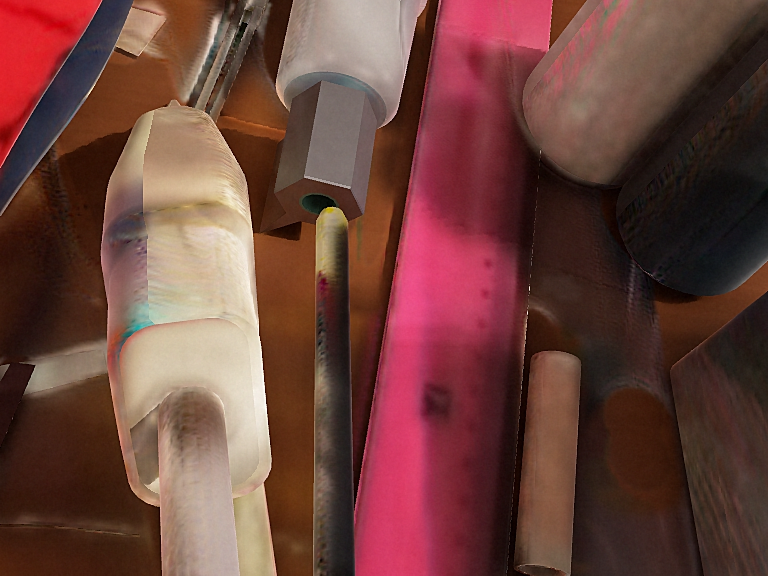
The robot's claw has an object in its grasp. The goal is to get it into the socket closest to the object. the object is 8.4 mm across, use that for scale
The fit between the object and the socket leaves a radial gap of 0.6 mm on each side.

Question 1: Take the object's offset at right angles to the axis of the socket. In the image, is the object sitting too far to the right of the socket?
Yes
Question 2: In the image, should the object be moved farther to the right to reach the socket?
No
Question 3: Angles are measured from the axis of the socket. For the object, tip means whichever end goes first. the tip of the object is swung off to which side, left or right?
left
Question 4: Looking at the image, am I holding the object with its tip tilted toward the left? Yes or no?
Yes
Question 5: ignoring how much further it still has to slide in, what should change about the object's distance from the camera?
make it farther
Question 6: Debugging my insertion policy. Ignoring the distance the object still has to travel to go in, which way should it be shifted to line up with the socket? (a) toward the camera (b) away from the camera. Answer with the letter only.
b
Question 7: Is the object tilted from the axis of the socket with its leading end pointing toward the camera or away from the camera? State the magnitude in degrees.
Away, 10 degrees
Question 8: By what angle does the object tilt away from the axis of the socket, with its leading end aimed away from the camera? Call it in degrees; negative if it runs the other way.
10
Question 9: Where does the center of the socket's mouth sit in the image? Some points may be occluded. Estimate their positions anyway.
[319, 204]
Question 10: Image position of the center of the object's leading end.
[331, 214]
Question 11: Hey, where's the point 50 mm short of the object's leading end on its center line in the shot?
[332, 380]
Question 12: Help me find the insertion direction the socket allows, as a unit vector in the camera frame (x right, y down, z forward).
[0.11, -0.88, 0.47]
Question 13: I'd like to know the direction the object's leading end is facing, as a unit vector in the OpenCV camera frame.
[-0.04, -0.80, 0.60]
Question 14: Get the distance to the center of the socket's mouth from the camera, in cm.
24.7 cm
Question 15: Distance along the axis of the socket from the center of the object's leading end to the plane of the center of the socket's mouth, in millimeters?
8.0 mm
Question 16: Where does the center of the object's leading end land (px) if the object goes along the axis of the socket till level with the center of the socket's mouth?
[336, 189]
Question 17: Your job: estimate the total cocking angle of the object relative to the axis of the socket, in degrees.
12 degrees
